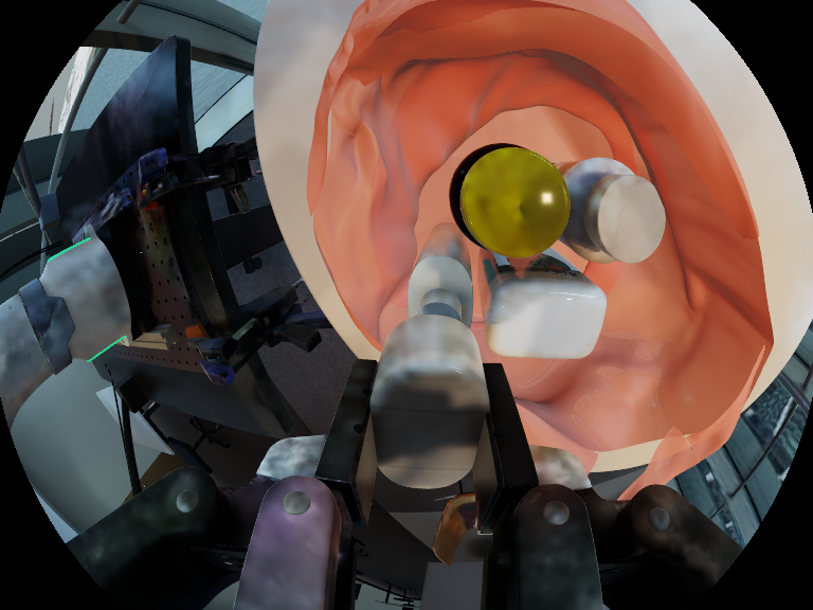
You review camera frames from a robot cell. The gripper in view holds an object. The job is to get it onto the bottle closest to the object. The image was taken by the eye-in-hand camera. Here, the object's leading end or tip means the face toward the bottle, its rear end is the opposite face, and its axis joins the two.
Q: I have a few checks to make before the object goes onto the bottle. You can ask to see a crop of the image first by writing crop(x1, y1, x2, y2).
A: crop(340, 260, 550, 470)
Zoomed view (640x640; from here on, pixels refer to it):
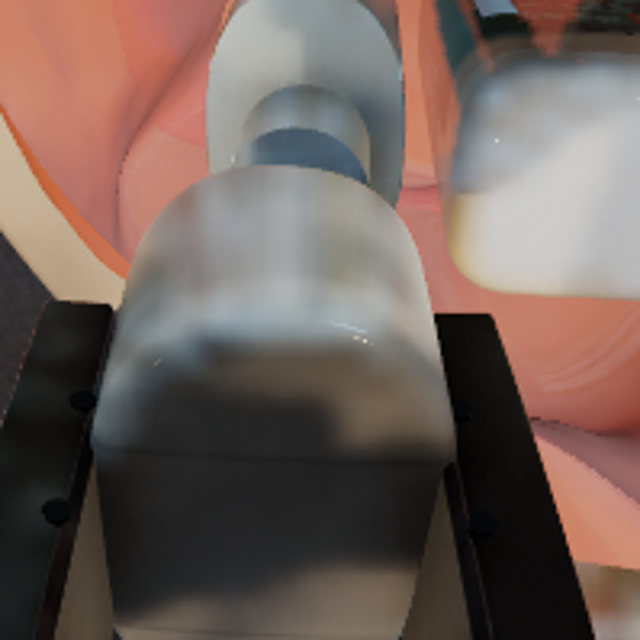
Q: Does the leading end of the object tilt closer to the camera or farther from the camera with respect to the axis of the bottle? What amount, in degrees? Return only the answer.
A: 2 degrees farther
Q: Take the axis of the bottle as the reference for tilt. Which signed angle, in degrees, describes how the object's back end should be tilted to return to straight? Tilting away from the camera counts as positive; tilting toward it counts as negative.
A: +2°
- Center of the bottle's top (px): [297, 193]
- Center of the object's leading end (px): [269, 385]
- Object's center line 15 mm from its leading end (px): [267, 503]
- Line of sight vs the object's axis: 40 degrees
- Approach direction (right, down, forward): [0.16, -0.42, 0.89]
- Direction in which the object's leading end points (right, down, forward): [0.07, -0.40, 0.91]
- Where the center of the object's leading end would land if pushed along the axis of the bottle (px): [297, 204]
